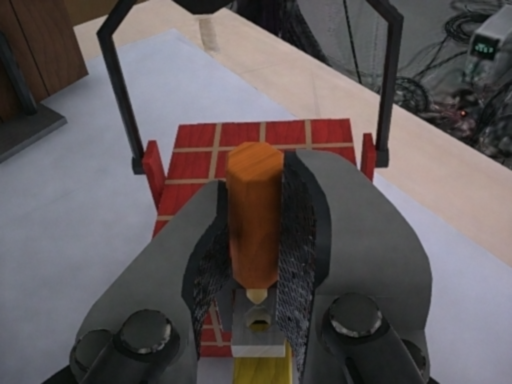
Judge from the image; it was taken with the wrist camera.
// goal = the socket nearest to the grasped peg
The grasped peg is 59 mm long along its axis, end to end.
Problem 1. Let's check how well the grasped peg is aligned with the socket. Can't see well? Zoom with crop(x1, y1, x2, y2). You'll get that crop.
crop(170, 220, 320, 370)
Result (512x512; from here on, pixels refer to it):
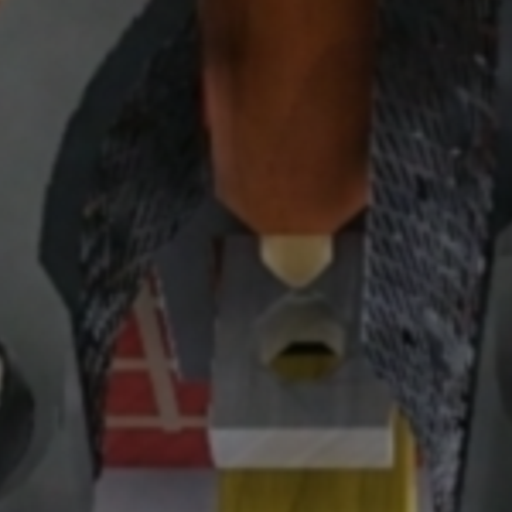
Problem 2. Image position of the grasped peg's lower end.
[297, 271]
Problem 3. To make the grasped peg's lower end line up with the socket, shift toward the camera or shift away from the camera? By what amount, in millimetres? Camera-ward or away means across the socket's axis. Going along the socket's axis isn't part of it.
toward, 3 mm
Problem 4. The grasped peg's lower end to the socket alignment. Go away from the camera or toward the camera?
toward
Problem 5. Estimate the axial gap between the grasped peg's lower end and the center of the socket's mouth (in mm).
7 mm
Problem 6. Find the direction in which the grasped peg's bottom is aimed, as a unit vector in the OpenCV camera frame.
[0.01, 0.68, 0.73]
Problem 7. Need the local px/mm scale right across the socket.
11.0
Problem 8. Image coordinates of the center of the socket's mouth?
[302, 340]
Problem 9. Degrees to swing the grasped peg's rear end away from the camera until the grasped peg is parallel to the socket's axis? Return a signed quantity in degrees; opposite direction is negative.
+3
